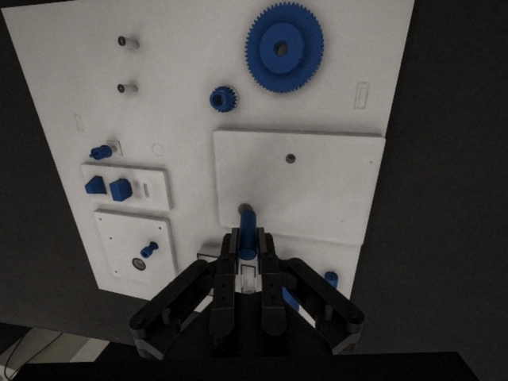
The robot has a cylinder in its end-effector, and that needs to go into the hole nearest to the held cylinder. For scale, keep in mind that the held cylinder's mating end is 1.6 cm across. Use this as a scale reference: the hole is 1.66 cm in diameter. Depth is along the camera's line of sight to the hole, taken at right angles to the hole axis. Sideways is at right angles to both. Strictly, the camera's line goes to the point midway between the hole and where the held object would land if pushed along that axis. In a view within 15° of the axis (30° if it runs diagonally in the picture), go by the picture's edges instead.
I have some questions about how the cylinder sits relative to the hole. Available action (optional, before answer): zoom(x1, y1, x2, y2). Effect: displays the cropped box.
zoom(180, 190, 280, 290)
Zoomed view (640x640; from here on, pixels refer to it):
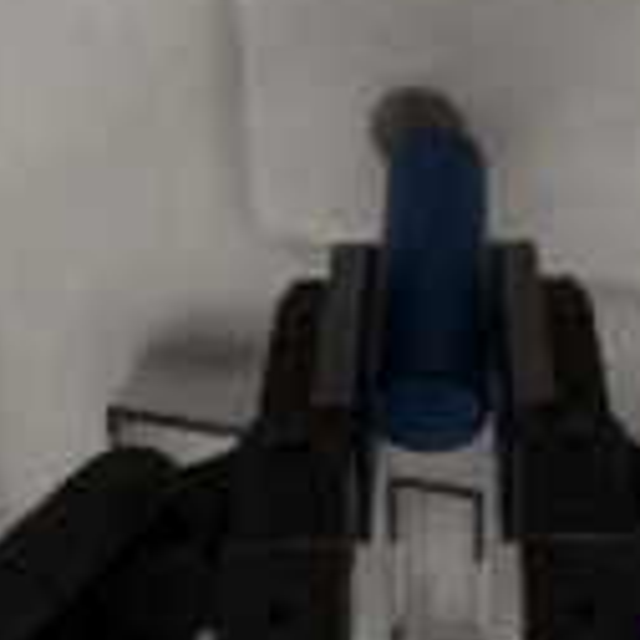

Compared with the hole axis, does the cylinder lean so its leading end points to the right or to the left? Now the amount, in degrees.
17.9° left

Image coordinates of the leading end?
(436, 166)

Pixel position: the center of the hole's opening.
(419, 133)

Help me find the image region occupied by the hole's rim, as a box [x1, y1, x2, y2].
[370, 88, 468, 178]

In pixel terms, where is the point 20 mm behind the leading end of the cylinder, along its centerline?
(434, 255)

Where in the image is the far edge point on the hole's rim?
(397, 170)

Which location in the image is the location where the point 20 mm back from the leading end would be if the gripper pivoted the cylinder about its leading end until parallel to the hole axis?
(400, 232)

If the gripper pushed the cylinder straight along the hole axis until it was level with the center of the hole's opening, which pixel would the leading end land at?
(451, 138)

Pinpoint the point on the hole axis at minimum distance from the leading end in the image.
(402, 160)
